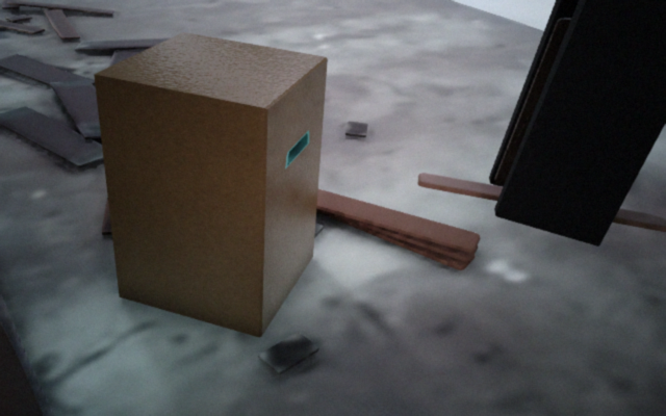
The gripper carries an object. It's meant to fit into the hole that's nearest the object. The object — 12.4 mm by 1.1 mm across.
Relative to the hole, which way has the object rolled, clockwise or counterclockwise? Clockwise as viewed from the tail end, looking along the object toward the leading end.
clockwise
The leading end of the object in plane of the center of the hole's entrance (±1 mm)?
no
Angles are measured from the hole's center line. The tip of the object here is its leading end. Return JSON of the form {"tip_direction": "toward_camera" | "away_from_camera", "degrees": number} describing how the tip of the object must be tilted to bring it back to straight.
{"tip_direction": "away_from_camera", "degrees": 9}
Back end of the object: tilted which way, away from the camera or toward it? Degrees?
Away from the camera, 9°
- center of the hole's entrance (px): [298, 148]
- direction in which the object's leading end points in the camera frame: [-0.98, -0.19, 0.08]
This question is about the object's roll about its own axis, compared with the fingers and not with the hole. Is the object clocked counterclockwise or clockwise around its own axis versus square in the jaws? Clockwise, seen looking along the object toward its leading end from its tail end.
clockwise
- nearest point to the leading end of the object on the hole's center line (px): [415, 173]
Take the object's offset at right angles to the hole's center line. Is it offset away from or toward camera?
Away
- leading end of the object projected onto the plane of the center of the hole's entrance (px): [305, 153]
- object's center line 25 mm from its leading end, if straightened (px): [514, 198]
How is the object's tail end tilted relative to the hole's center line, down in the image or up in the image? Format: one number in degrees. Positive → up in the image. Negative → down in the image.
2
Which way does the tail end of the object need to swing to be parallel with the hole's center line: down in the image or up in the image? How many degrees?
2 degrees down
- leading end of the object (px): [418, 178]
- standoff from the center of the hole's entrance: 32 mm
